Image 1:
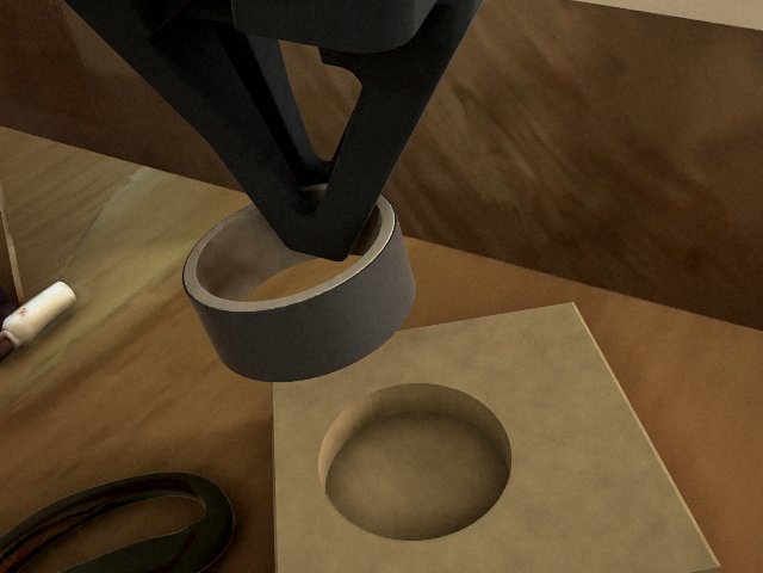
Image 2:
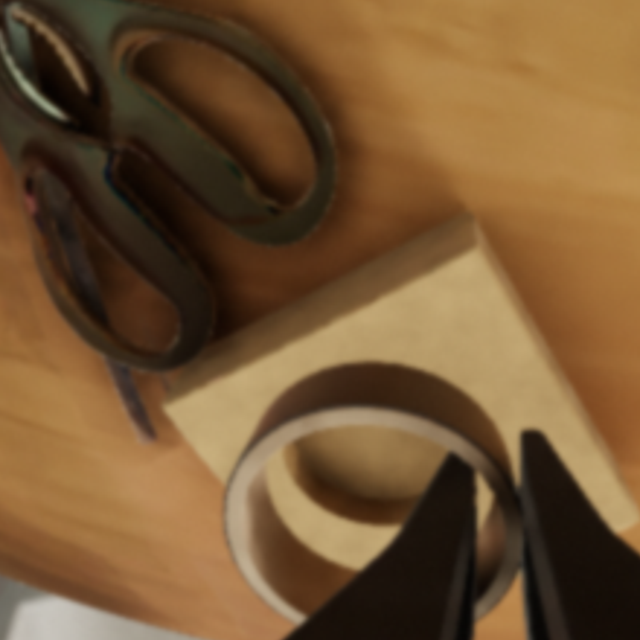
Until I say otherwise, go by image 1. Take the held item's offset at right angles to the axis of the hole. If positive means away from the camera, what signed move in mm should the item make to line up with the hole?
-12.3 mm

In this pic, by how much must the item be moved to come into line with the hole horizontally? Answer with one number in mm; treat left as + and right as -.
-17.1 mm

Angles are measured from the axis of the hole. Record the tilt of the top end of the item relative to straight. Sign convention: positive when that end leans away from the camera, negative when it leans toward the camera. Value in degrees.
3°

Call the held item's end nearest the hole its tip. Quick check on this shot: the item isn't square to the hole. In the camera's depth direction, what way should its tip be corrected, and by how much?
Away from the camera, 3°

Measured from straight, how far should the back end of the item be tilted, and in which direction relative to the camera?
3°, toward the camera

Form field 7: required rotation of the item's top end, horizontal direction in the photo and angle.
Right, 8°
